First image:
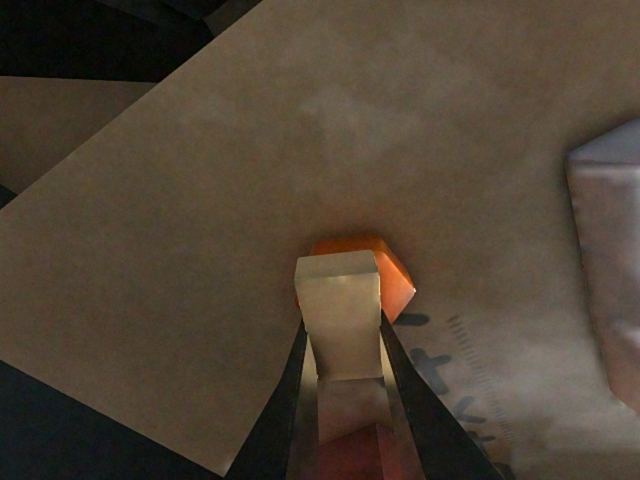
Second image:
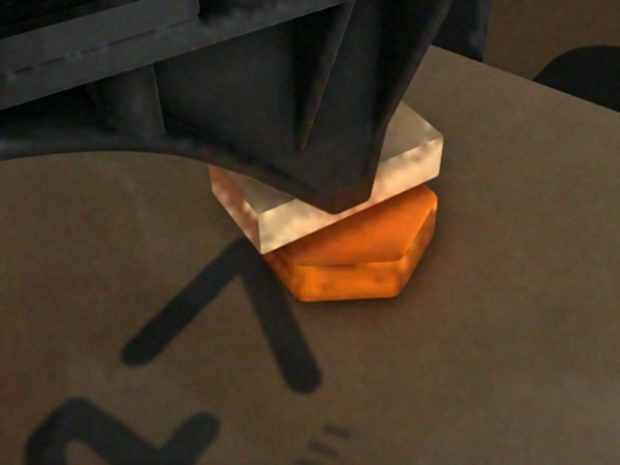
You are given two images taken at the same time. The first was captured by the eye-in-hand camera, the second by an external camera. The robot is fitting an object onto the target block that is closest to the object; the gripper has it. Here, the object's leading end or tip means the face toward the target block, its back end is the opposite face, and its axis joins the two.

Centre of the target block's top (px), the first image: x=353, y=298
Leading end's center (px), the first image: x=342, y=307
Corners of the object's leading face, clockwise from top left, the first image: x=297, y=256, x=372, y=247, x=377, y=348, x=318, y=353
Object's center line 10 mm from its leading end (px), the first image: x=343, y=325
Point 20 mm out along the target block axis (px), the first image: x=358, y=336
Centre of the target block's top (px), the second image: x=343, y=201
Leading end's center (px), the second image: x=326, y=184
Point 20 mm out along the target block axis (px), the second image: x=342, y=145
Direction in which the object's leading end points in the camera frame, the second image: [0.02, 0.70, 0.71]
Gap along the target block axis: 3.0 mm
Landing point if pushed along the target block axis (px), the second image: x=326, y=192
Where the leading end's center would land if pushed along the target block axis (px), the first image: x=341, y=302

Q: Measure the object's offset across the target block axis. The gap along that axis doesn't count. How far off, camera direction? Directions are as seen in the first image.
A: 2.1 mm too far from the camera.

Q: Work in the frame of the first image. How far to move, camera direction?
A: 2.1 mm toward the camera.

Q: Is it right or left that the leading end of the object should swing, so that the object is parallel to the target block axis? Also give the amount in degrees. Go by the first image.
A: 0°

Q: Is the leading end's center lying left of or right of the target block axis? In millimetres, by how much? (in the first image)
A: Left, 5.5 mm

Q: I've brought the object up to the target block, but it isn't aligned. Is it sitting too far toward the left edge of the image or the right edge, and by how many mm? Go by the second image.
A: The left edge, 4.6 mm

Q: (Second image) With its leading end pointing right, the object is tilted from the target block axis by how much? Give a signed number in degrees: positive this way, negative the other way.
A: -1
